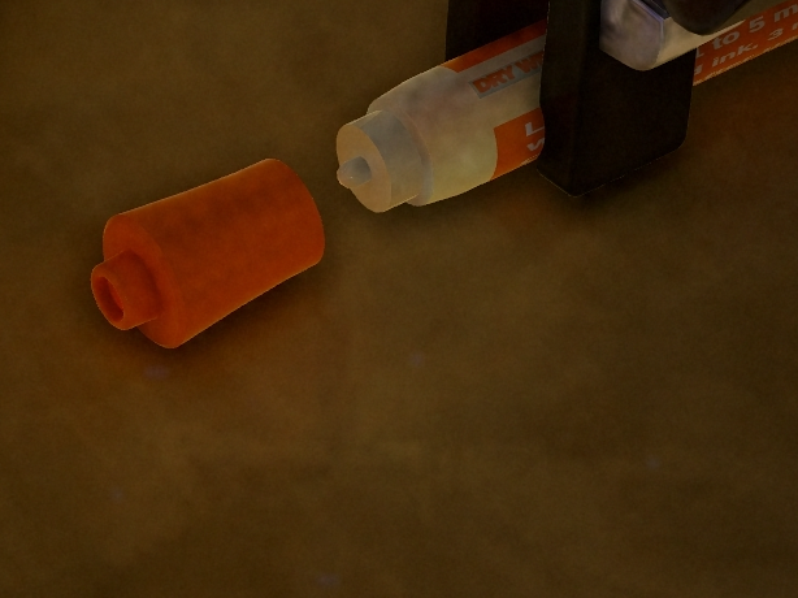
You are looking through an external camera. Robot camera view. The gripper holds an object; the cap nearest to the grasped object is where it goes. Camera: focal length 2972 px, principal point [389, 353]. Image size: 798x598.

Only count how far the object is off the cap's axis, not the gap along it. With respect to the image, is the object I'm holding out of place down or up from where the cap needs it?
up
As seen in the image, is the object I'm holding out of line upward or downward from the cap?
upward
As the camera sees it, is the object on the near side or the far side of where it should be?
the near side
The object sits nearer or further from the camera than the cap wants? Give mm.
Nearer, 1.2 mm.
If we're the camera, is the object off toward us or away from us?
toward us
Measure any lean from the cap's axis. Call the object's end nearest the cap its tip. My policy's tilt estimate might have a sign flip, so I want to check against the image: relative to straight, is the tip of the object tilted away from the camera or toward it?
The tip is tilted away from the camera.
